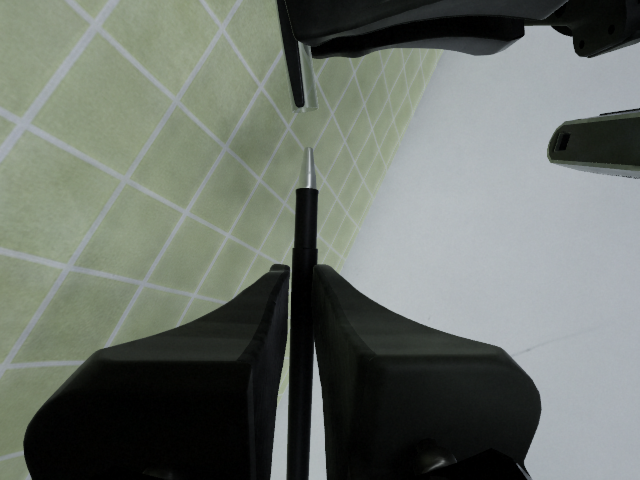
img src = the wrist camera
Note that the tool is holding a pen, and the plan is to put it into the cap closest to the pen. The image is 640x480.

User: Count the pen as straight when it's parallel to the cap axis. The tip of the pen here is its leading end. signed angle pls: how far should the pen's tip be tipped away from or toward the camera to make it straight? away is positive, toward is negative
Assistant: -16°

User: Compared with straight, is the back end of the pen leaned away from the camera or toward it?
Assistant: Toward the camera

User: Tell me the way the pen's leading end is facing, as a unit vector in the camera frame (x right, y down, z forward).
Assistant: [0.03, -1.00, 0.01]

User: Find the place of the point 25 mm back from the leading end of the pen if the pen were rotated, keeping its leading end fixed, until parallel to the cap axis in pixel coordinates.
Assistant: x=318, y=214

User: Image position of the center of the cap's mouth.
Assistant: x=305, y=110

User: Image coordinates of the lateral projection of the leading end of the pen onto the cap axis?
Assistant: x=310, y=148

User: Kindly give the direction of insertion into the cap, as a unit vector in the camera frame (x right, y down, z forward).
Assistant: [-0.14, -0.95, -0.27]

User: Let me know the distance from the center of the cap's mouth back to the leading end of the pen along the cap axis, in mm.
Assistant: 13.2

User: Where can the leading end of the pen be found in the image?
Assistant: x=308, y=148

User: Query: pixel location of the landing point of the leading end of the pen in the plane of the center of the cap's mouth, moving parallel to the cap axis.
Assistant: x=302, y=109

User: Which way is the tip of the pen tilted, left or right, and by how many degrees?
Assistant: Right, 10 degrees

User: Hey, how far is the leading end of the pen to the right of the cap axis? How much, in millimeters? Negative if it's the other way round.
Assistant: -0.9

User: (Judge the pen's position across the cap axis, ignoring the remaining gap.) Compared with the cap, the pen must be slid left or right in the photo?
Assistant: Right

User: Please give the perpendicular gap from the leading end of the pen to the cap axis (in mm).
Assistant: 2.2
